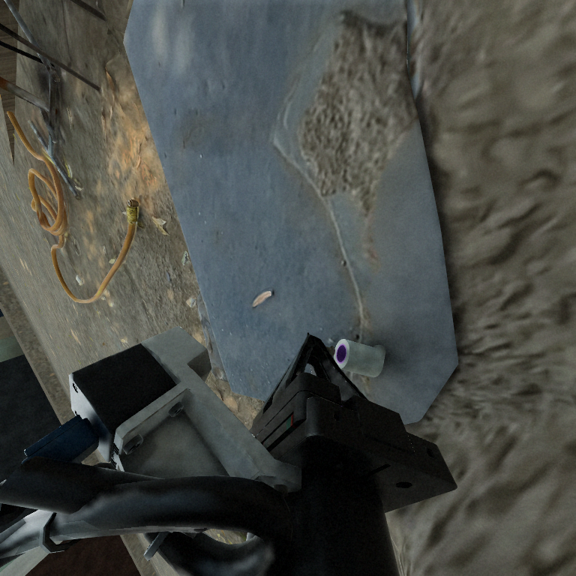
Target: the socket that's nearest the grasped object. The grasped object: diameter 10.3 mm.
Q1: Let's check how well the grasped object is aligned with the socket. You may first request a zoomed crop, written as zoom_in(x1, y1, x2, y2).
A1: zoom_in(280, 300, 380, 400)
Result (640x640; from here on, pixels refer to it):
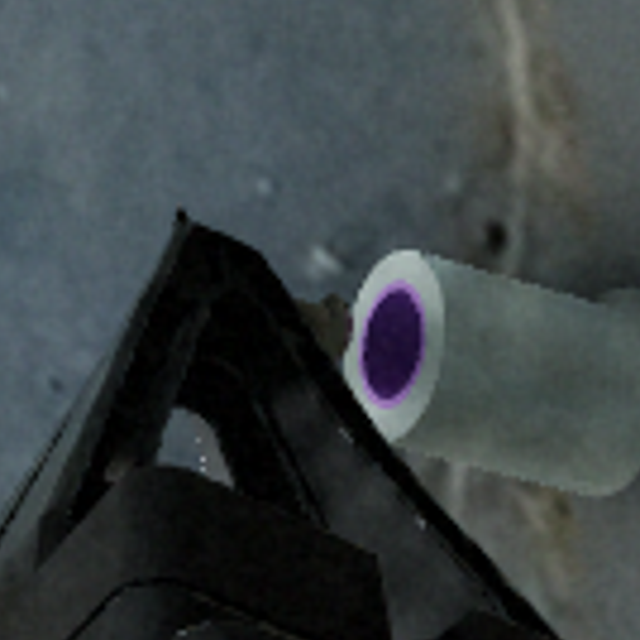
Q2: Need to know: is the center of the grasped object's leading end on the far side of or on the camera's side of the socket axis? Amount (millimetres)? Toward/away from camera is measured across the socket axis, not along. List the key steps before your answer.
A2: Leading end at [340, 332], socket at [391, 343]
Gap along the axis ≈ 10.2 mm
Pushed straight in, it lands at [402, 349]
Its miss has a component of 12.1 px towards the camera
Scale that way ≈ 3.63 px/mm
Offset = 12.1 / 3.63 = 3.3 mm
Answer: Camera's side, 3.3 mm
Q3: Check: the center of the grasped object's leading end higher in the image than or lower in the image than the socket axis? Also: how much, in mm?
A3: Lower, 0.4 mm
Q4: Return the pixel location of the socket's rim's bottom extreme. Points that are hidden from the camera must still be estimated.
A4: [381, 398]
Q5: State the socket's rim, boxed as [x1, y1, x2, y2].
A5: [363, 289, 421, 398]
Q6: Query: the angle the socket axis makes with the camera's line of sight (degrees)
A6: 60°
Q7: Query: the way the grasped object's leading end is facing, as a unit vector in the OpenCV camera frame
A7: [0.94, 0.29, 0.20]
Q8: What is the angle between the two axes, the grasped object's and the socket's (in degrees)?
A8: 1°
